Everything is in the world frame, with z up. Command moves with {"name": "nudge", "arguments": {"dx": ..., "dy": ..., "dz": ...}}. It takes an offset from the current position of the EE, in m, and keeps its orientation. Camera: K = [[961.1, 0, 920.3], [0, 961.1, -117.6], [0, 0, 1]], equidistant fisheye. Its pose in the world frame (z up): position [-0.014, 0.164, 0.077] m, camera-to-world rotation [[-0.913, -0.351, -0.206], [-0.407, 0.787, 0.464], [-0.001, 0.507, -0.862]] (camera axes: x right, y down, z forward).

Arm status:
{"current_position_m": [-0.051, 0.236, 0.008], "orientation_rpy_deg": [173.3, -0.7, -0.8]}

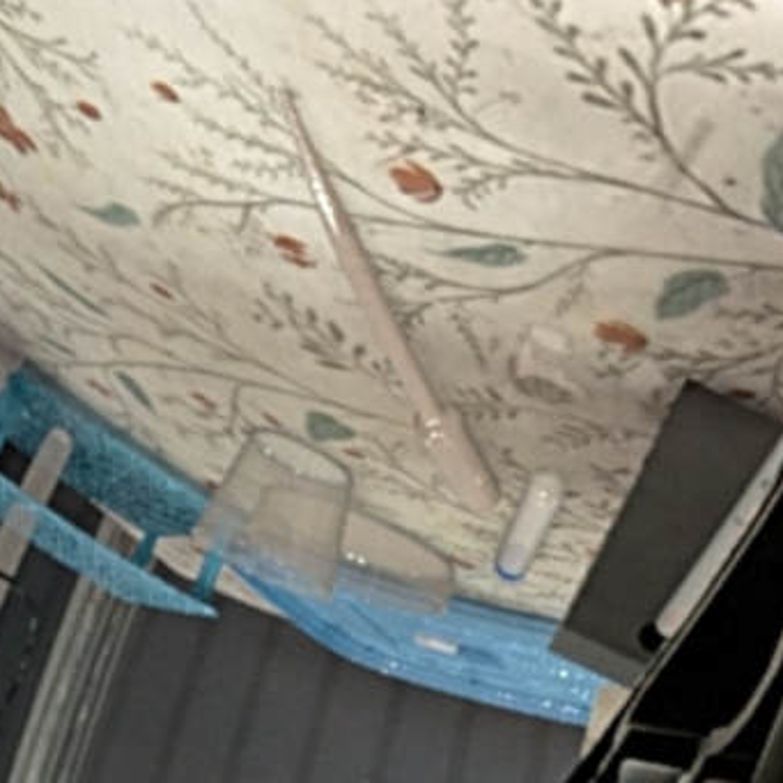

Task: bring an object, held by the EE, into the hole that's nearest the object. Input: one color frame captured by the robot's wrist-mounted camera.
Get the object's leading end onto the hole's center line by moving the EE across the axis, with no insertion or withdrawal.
{"name": "nudge", "arguments": {"dx": 0.002, "dy": 0.000, "dz": 0.003}}
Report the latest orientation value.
[173.3, -0.7, -0.8]
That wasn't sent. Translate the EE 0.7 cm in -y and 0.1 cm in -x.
{"name": "nudge", "arguments": {"dx": -0.001, "dy": -0.007, "dz": 0.000}}
